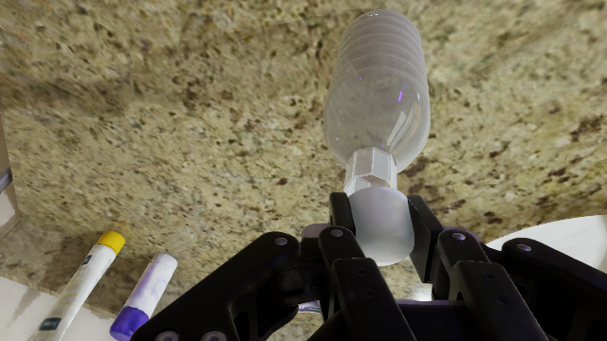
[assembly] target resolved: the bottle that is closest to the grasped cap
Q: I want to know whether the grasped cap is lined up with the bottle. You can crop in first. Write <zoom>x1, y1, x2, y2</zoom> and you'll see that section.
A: <zoom>320, 150, 440, 270</zoom>
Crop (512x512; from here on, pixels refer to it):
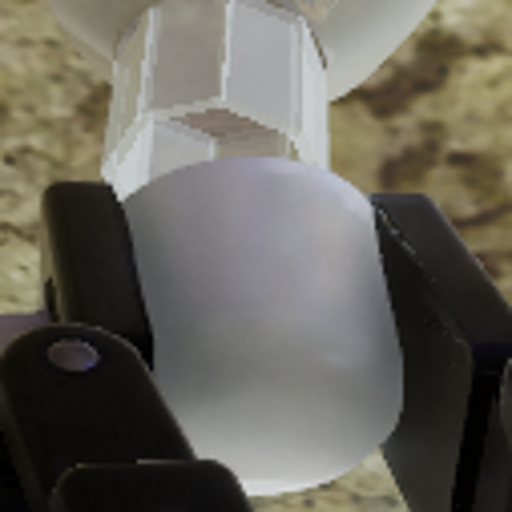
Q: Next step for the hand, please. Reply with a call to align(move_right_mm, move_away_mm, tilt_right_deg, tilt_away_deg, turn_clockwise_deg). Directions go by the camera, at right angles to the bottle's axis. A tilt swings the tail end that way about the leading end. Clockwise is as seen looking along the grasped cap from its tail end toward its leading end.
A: align(-2.8, -4.0, -9, -6, 0)
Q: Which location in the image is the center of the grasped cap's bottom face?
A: (236, 244)
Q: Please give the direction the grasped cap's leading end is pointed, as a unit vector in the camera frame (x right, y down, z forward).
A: [0.01, -0.73, 0.69]
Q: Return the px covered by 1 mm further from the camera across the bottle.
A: 7.0
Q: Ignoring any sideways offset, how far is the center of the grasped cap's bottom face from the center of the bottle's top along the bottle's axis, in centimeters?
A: 0.48 cm
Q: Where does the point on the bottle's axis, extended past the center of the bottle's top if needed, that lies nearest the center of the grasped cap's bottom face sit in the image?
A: (210, 214)
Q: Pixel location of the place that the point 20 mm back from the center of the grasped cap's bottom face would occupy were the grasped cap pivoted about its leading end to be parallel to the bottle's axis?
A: (226, 396)
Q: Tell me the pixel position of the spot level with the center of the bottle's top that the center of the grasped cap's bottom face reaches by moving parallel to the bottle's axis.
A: (238, 211)
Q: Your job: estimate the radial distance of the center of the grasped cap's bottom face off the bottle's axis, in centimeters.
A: 0.49 cm
